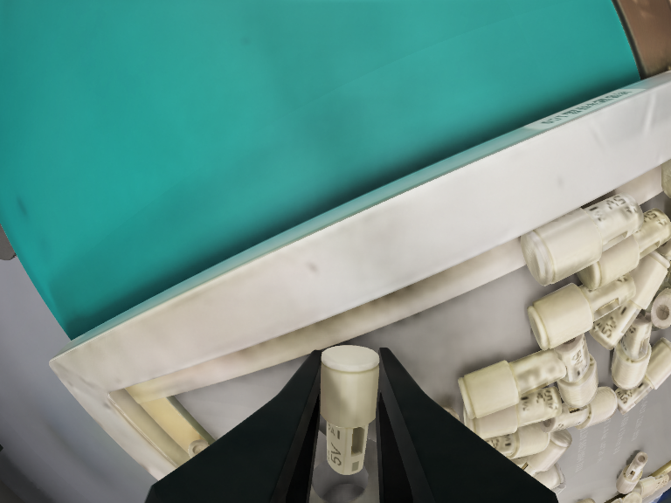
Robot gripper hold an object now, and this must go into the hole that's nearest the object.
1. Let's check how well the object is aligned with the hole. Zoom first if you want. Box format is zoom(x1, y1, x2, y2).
zoom(230, 300, 430, 500)
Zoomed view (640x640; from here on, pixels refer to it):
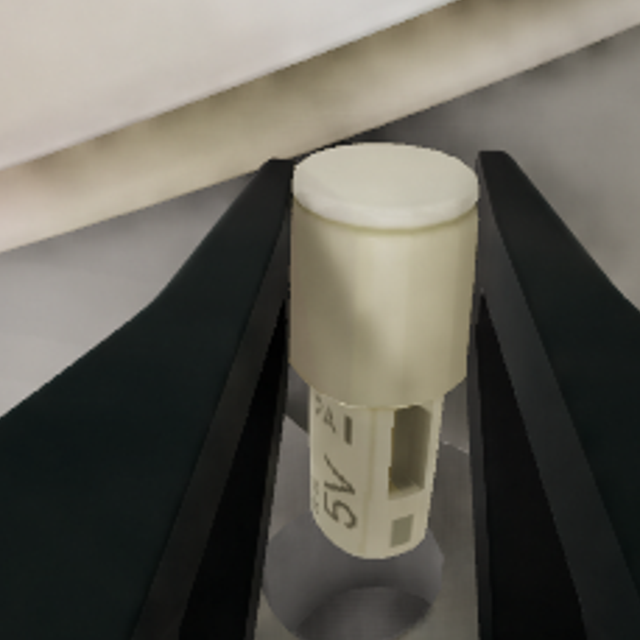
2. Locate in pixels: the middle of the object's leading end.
(368, 522)
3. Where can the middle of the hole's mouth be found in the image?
(347, 573)
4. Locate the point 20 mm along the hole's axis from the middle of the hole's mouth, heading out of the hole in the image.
(322, 480)
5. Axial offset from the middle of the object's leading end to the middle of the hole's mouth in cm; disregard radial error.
0.82 cm
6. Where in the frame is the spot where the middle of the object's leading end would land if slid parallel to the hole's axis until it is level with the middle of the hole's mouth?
(376, 557)
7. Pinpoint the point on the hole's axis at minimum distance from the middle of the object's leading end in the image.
(337, 538)
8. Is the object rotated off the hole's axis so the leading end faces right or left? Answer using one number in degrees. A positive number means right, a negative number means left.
-12
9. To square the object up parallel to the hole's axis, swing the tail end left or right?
Left
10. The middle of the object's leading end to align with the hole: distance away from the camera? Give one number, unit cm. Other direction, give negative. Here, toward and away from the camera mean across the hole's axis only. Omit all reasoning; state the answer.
-0.13
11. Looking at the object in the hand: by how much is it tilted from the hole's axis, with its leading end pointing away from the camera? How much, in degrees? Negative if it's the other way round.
-15
